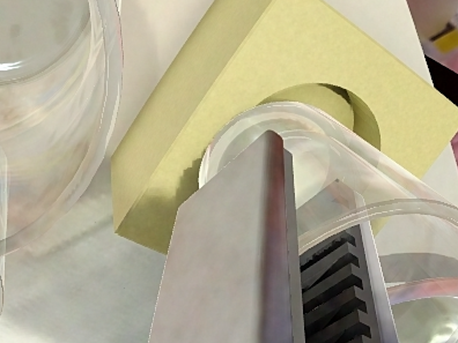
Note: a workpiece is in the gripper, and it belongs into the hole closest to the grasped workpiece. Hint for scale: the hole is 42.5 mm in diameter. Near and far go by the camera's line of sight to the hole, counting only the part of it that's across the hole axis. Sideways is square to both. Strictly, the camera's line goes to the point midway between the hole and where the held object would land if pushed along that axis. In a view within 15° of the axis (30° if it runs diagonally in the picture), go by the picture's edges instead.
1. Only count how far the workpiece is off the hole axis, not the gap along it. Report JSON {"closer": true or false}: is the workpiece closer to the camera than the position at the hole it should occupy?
{"closer": true}
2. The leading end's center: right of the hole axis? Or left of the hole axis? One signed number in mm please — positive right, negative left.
-7.6
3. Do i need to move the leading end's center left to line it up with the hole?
No
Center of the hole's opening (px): [305, 161]
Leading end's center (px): [275, 171]
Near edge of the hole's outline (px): [265, 98]
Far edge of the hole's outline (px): [339, 215]
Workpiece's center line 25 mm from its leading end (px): [309, 229]
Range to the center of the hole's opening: 13.7 cm
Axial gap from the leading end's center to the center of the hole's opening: 3.5 mm
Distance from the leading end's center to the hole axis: 9.1 mm
